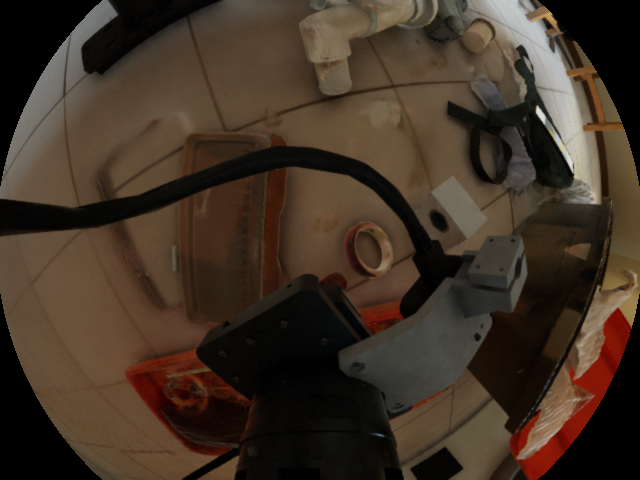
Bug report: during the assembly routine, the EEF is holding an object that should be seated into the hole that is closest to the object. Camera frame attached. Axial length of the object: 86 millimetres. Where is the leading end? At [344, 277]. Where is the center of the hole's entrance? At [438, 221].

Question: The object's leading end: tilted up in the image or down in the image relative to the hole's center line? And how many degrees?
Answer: Up, 1°
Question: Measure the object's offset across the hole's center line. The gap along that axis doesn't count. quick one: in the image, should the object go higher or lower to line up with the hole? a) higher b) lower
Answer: b
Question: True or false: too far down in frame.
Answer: False
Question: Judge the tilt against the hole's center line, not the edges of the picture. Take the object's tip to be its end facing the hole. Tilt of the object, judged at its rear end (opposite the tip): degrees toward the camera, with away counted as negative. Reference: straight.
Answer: -9°
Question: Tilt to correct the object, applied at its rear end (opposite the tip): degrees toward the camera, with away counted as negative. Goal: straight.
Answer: 9°
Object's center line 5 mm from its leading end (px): [339, 280]
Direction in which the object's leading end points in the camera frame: [0.81, -0.59, -0.04]
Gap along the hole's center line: 100.9 mm
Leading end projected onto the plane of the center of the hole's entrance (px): [432, 212]
